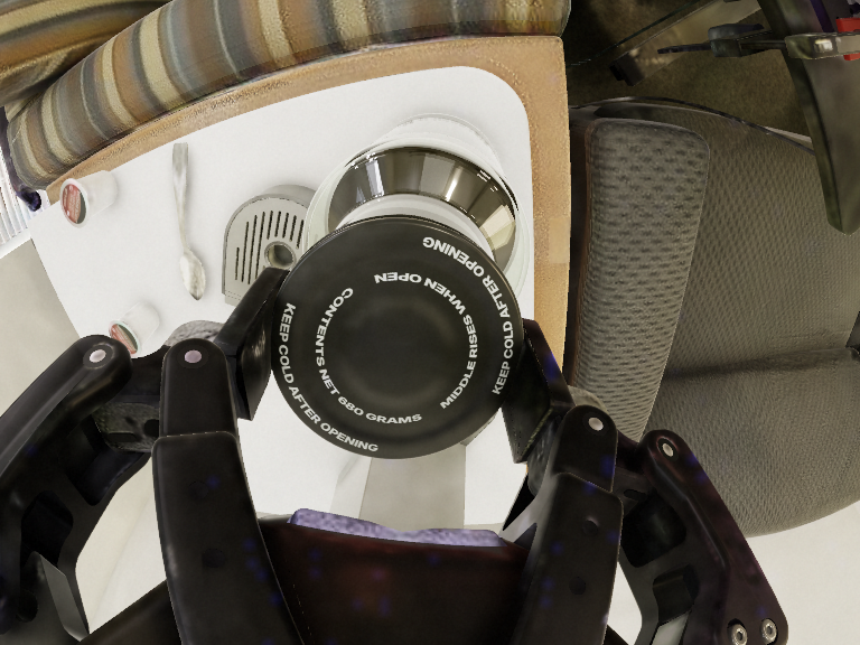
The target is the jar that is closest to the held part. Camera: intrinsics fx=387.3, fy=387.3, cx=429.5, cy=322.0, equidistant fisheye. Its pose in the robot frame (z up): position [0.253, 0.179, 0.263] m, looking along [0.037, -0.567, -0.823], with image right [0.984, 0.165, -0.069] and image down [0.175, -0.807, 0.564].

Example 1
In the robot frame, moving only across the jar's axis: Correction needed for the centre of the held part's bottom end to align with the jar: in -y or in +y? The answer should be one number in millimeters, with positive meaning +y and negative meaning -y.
+0.3
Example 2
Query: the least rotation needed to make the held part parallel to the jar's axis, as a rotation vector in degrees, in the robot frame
[19, -7, 0]
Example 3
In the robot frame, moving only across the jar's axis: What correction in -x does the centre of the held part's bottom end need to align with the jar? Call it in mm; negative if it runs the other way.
+0.7
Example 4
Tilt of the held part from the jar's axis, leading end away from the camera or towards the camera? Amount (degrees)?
away, 19 degrees
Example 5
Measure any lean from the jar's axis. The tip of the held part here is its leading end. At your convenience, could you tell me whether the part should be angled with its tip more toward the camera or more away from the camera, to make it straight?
Toward
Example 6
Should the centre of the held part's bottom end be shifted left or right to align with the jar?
left
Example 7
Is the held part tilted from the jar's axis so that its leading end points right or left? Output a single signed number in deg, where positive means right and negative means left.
-6
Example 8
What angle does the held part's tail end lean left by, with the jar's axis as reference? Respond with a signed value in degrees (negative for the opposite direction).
-6
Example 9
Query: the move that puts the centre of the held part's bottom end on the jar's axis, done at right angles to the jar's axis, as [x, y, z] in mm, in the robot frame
[-0.7, 0.3, 0.0]
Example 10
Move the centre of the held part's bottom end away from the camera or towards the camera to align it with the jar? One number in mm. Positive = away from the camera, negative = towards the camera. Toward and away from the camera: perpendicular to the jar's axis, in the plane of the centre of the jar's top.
-0.3
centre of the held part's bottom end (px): (395, 341)
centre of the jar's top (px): (403, 298)
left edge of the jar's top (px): (312, 277)
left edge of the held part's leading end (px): (275, 315)
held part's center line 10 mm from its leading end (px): (397, 354)
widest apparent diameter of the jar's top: 187 px
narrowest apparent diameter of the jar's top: 160 px
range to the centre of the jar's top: 12.3 cm
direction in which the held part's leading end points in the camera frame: [-0.11, -0.29, 0.95]
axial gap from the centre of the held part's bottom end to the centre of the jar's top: 21.5 mm
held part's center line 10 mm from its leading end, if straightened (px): (390, 365)
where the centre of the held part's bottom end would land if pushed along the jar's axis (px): (405, 300)
